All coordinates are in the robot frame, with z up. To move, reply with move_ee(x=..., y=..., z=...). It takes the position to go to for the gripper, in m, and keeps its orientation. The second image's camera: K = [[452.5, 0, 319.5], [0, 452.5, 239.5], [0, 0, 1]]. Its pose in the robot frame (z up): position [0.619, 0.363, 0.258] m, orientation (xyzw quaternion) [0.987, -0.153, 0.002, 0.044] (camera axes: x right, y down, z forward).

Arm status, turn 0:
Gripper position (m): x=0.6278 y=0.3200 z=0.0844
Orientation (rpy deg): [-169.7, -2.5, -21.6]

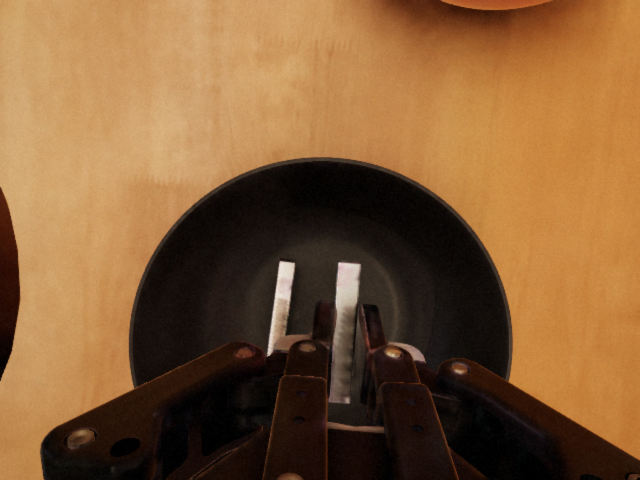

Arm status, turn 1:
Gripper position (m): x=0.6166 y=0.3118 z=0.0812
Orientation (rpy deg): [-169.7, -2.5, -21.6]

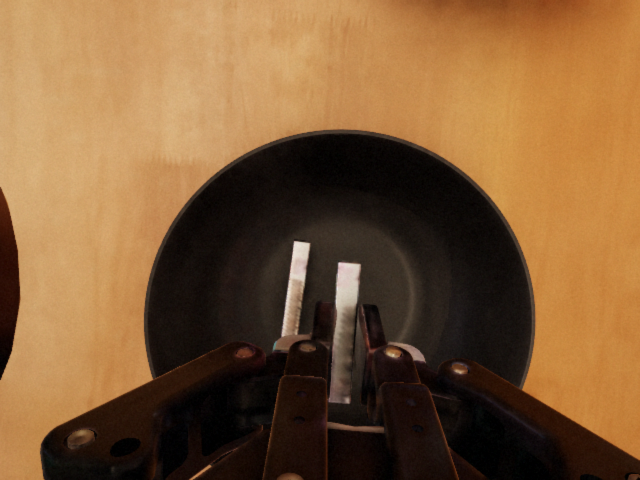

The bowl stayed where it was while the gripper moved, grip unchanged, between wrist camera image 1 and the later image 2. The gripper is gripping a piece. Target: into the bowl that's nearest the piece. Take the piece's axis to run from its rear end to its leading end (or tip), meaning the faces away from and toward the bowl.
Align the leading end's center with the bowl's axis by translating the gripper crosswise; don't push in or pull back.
move_ee(x=0.6155, y=0.3107, z=0.0812)

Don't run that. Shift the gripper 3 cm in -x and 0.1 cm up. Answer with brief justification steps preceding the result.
Now at x=0.6166 y=0.3118 z=0.0812
Move by x=-0.0300 y=0.0000 z=0.0010
x: 0.6166 - 0.0300 = 0.5866
y: 0.3118 + 0.0000 = 0.3118
z: 0.0812 + 0.0010 = 0.0822
Answer: move_ee(x=0.5866, y=0.3118, z=0.0822)

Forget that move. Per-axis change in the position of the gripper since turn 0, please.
x=-0.0112 y=-0.0082 z=-0.0032
